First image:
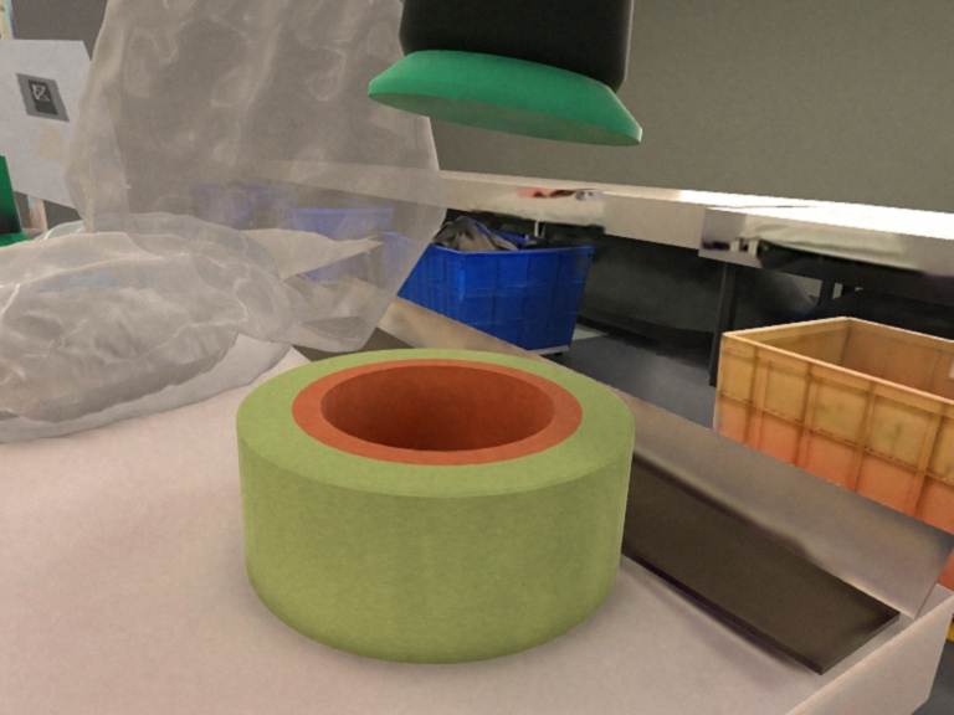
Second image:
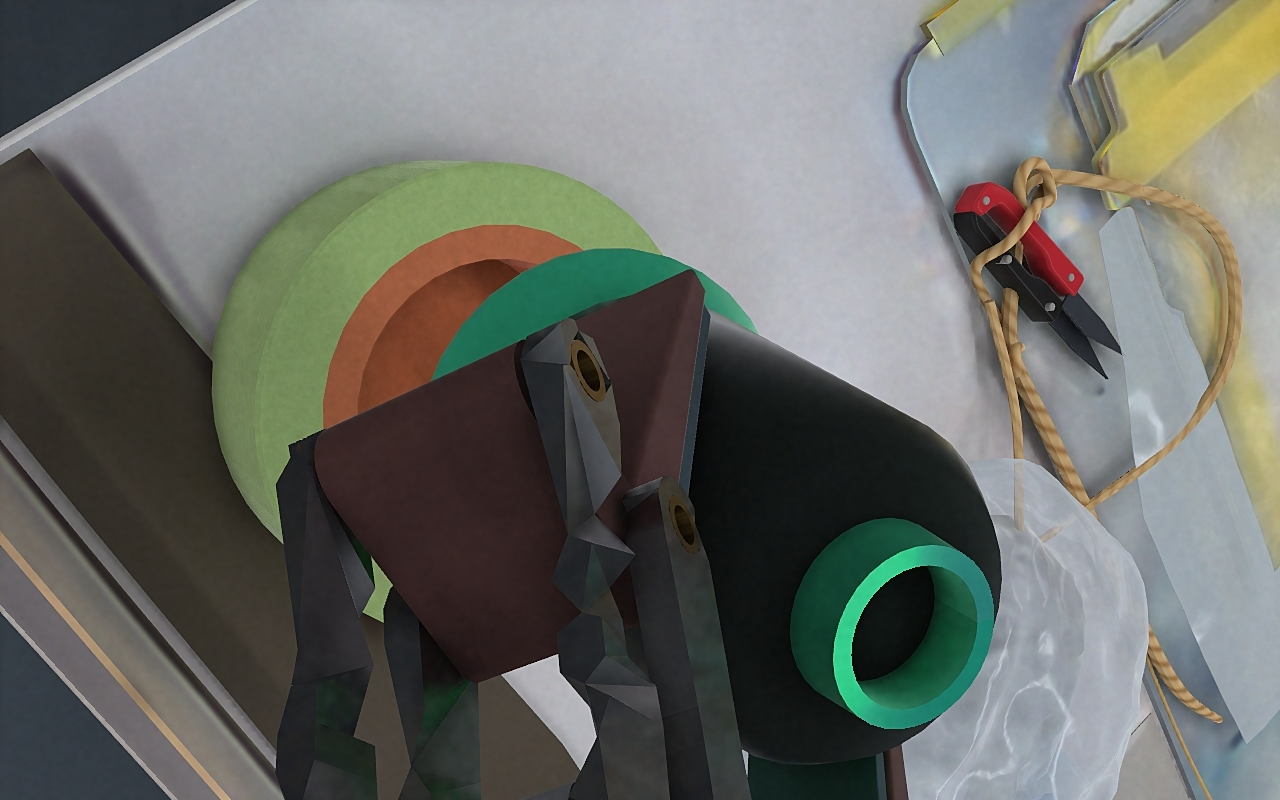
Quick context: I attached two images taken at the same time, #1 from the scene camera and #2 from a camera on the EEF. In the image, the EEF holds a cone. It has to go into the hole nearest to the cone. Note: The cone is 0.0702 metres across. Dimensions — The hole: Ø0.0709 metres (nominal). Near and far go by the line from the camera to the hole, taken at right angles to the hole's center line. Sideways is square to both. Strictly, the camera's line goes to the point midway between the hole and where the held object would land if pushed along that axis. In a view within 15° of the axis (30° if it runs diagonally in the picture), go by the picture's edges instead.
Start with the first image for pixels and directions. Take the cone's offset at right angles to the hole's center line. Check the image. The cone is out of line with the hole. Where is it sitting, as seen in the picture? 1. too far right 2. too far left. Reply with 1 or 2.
1
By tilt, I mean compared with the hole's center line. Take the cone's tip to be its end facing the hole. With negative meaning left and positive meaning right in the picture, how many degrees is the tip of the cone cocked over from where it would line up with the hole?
-7.0°
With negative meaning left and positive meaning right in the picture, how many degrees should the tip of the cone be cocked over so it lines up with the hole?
7.0°
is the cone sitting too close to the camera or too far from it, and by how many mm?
too close to the camera, 8.4 mm
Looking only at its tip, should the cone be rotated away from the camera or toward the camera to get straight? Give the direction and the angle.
Away from the camera, 2.0°
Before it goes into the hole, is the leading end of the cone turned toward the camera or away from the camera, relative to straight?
toward
